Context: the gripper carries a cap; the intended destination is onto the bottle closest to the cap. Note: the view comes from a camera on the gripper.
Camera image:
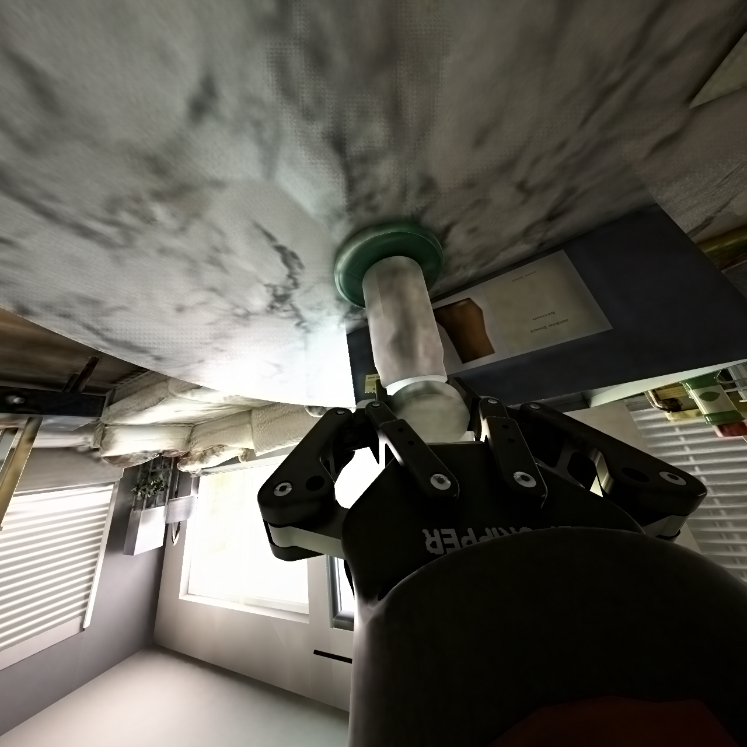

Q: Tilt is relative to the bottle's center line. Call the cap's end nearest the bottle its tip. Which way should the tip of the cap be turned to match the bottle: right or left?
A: Right

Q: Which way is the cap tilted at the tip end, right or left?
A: Left

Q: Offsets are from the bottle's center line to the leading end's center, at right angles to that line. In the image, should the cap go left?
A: Yes

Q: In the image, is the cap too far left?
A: No

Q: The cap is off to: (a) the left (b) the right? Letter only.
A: b

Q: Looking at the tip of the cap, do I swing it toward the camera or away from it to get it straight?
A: Toward
